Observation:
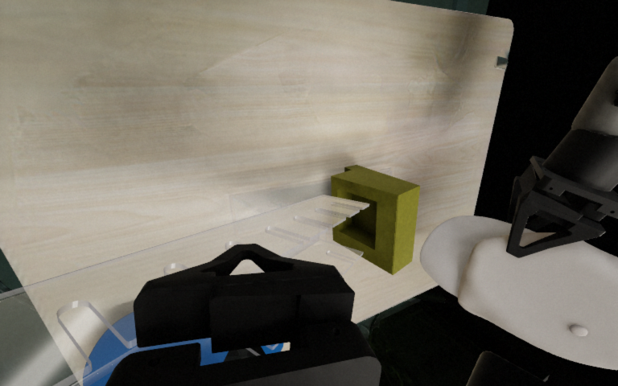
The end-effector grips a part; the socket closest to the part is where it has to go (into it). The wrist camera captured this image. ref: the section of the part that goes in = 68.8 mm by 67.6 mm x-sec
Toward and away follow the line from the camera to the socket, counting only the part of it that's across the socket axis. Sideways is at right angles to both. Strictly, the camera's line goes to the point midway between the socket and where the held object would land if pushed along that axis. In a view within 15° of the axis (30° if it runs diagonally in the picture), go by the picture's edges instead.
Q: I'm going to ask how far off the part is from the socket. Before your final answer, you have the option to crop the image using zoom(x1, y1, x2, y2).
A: zoom(130, 120, 380, 370)
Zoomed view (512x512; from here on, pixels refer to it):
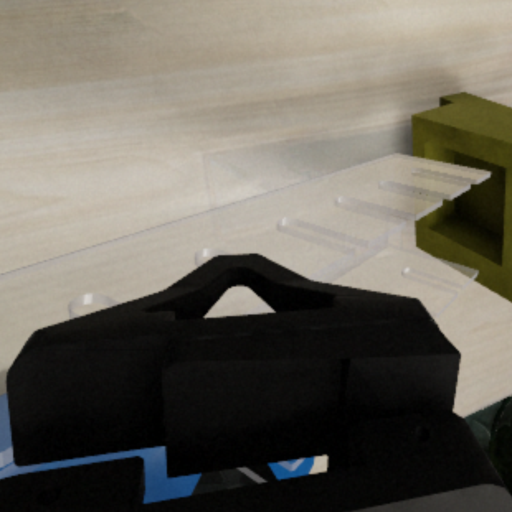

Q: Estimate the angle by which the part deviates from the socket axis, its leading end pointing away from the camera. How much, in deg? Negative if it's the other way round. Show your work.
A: If it were straight, the part would be seen about 52° from end-on
It's seen about 29° from end-on
Its back end leans 52 - 29 = 23° toward the camera, so its leading end points away from the camera
Answer: 23

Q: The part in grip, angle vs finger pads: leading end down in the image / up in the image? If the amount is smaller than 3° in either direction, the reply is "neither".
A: neither

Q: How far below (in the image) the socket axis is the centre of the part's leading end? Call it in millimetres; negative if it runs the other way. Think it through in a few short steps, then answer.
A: Leading end at [433, 211], socket at [461, 200]
Gap along the axis ≈ 23.3 mm
Pushed straight in, it lands at [458, 200]
Its miss has a component of 1.7 px up in the image
Scale that way ≈ 1.49 px/mm
Offset = 1.7 / 1.49 = 1.1 mm
Answer: -1.1

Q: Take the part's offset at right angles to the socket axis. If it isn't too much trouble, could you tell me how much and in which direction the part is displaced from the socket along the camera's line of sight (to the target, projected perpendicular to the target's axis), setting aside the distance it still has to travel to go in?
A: 2.6 mm away from the camera

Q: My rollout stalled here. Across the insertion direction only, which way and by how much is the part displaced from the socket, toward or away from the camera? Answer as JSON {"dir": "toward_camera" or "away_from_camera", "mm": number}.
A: {"dir": "away_from_camera", "mm": 2.6}

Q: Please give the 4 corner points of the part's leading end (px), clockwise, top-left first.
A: [392, 152], [491, 171], [478, 274], [384, 245]

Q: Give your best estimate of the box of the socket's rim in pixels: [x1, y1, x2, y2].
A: [424, 140, 506, 266]

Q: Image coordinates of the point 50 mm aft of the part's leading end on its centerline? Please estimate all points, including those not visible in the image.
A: [397, 233]

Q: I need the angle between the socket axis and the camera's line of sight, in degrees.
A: 49°

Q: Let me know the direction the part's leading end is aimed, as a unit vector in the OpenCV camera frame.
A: [0.53, -0.14, 0.84]

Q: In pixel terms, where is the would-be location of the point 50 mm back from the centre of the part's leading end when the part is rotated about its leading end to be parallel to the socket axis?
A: [373, 238]
